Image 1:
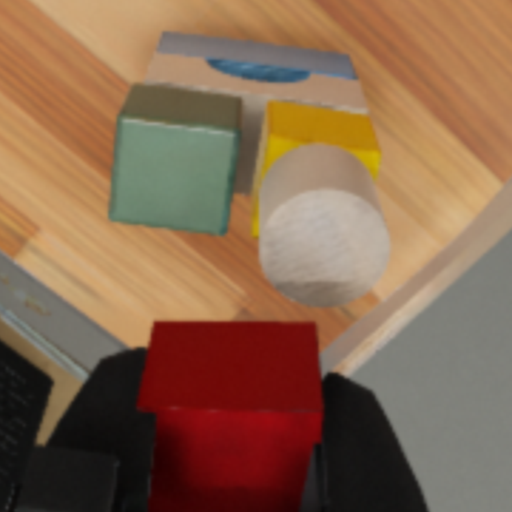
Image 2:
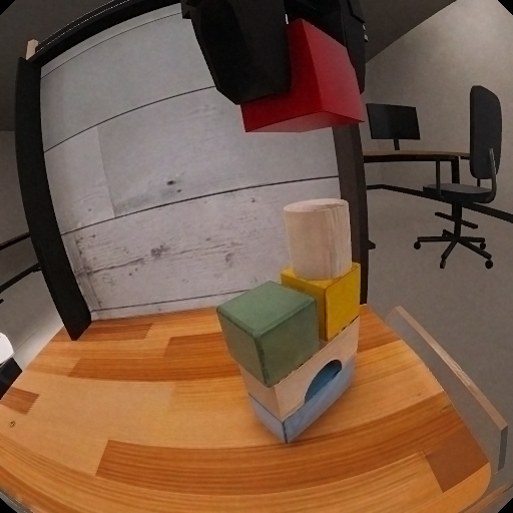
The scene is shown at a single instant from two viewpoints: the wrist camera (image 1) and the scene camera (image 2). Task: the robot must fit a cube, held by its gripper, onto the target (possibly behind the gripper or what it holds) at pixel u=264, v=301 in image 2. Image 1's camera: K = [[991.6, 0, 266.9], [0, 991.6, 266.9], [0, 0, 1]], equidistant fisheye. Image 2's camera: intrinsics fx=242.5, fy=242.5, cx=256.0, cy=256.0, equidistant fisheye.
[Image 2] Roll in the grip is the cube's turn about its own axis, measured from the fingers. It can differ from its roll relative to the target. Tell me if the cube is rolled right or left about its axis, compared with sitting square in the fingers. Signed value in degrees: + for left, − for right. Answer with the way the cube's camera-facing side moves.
-8
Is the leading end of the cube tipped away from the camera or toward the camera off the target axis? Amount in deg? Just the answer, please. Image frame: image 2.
Away, 1°
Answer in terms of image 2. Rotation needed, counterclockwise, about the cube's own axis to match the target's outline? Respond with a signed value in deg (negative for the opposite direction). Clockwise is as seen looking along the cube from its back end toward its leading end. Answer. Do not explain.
-8
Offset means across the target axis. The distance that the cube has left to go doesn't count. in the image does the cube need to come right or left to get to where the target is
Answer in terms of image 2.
left
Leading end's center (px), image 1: [235, 383]
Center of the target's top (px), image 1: [172, 178]
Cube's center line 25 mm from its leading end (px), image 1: [230, 463]
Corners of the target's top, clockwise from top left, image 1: [116, 115], [242, 131], [226, 238], [107, 223]
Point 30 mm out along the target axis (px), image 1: [162, 230]
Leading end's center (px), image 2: [308, 124]
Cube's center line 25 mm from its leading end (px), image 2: [295, 57]
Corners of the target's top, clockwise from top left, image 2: [214, 305], [270, 278], [317, 296], [256, 336]
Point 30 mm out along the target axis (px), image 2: [251, 226]
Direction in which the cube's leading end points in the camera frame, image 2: [0.17, 0.92, 0.35]
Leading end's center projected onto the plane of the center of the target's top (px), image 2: [326, 293]
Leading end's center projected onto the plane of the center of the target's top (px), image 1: [239, 245]
